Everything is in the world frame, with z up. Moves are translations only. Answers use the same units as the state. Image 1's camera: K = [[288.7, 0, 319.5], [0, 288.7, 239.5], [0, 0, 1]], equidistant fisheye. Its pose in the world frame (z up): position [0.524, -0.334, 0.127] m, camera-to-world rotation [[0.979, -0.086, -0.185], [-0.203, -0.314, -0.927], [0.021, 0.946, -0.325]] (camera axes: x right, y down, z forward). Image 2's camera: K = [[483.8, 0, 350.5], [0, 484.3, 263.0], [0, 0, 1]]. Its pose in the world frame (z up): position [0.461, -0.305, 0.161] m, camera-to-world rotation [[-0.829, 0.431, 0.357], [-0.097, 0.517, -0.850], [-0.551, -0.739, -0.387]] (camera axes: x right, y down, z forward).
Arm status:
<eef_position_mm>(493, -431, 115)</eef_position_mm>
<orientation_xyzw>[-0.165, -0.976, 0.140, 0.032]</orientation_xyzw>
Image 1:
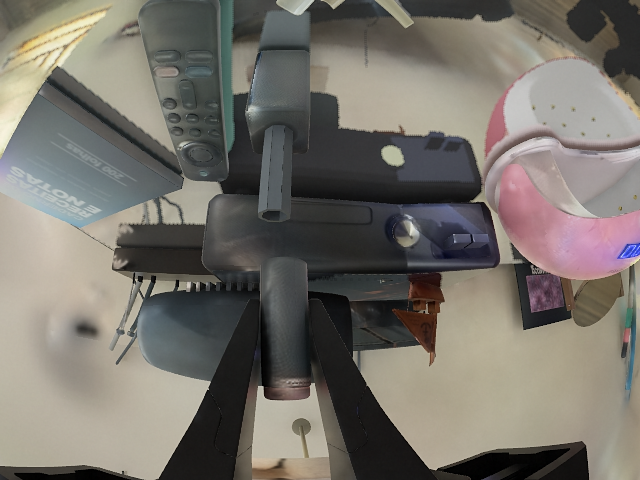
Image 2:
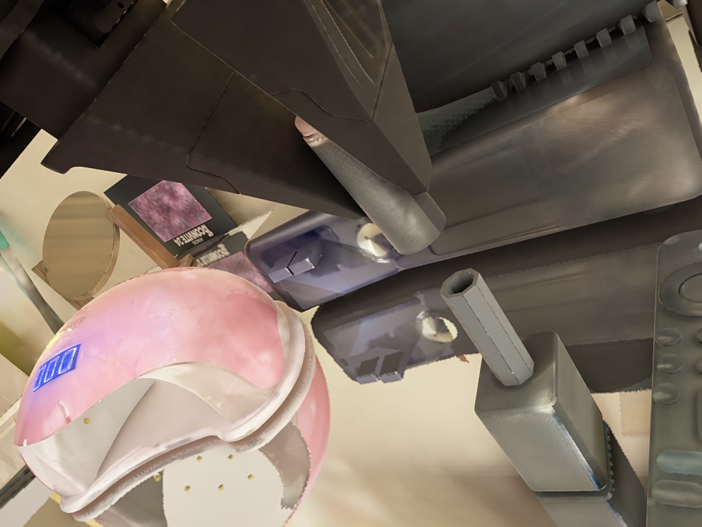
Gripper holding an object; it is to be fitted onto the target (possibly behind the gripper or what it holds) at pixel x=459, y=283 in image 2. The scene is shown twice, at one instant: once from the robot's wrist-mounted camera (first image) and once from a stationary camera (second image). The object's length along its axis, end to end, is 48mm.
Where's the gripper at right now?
(493, -431, 115)
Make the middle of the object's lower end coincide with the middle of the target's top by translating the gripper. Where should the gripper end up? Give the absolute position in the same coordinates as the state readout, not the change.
(490, -427, 97)
